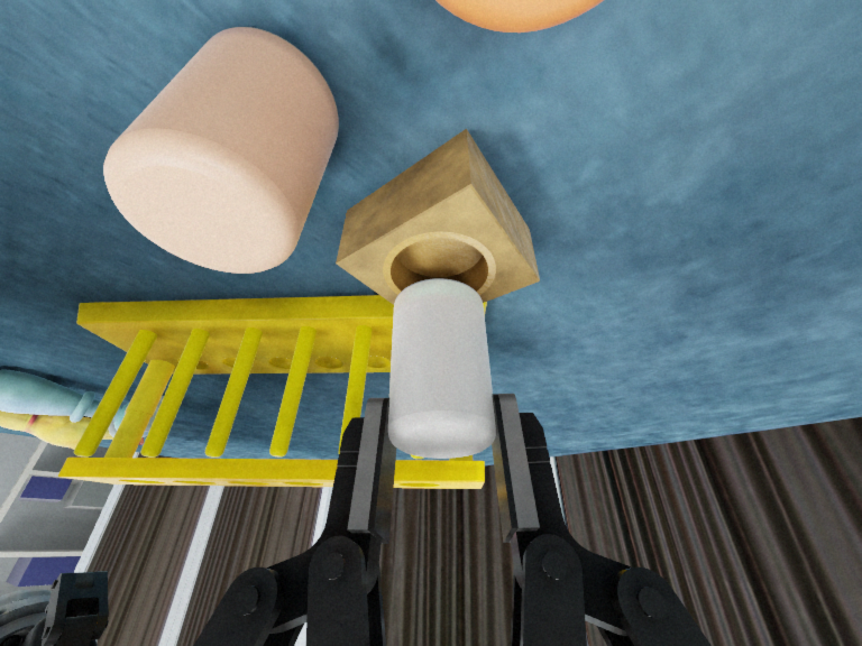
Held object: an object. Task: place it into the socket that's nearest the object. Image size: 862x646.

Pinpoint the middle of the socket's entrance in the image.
(439, 274)
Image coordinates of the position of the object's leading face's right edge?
(482, 308)
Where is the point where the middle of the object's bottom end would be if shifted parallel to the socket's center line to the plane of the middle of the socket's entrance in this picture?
(438, 298)
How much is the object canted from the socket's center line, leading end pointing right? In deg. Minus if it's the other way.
0
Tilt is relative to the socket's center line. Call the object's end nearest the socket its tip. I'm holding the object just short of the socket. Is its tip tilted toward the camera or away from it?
Away from the camera.
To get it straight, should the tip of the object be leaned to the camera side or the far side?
Lean it 4° to the camera side.
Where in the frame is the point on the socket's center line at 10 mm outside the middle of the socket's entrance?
(439, 295)
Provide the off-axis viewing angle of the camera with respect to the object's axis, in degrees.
51°
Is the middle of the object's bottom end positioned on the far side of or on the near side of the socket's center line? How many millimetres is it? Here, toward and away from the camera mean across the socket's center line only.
far side, 15.0 mm
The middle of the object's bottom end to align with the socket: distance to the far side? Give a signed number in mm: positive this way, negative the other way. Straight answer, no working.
-15.0
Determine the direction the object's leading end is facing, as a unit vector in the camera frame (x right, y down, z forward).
[0.01, -0.80, 0.60]
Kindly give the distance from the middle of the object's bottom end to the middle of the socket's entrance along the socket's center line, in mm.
5.5 mm
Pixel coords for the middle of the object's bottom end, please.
(438, 309)
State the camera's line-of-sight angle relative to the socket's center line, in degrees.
50°
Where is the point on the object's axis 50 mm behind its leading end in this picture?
(439, 430)
